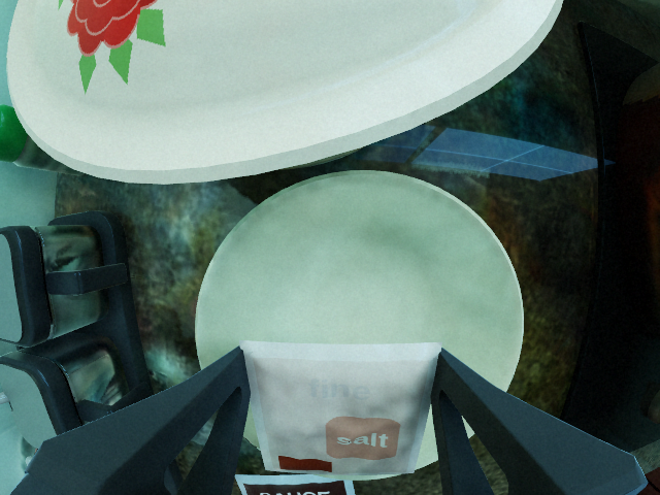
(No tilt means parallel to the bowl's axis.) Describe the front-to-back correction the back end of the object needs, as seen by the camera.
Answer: Leaning toward the camera

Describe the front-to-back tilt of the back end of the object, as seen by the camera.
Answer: Leaning away from the camera

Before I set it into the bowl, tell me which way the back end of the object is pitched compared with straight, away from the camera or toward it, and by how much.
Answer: Away from the camera by 12°

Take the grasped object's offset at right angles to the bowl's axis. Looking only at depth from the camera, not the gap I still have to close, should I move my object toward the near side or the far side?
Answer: Toward the near side.

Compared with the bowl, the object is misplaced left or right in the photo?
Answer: Left
